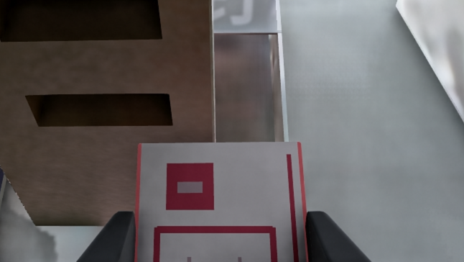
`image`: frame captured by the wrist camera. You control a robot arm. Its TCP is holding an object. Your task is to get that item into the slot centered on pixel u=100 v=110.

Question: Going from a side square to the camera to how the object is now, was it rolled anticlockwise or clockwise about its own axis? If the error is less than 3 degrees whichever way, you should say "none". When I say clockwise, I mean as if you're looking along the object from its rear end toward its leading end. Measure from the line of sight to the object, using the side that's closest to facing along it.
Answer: none
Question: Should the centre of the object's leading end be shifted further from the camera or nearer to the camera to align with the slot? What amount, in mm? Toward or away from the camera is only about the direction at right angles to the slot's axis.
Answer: Further, 9.7 mm
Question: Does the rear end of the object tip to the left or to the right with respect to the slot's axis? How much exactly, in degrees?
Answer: Right, 1 degree
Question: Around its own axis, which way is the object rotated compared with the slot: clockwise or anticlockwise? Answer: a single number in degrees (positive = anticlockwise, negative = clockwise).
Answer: 1
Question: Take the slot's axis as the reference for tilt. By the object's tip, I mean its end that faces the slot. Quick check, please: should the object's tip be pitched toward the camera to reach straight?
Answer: No
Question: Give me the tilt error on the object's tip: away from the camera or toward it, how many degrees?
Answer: Toward the camera, 10°
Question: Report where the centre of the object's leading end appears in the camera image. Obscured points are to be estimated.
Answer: x=219, y=152
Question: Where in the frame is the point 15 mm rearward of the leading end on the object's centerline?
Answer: x=220, y=231
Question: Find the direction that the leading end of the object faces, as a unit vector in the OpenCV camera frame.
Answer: [0.02, -0.89, 0.46]
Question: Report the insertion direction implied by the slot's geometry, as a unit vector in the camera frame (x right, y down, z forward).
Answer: [0.03, -0.79, 0.61]
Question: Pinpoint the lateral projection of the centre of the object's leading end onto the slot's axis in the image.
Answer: x=93, y=169
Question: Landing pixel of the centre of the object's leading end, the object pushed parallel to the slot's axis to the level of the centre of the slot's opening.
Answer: x=217, y=91
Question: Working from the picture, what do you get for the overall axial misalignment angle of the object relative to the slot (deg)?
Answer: 10 degrees
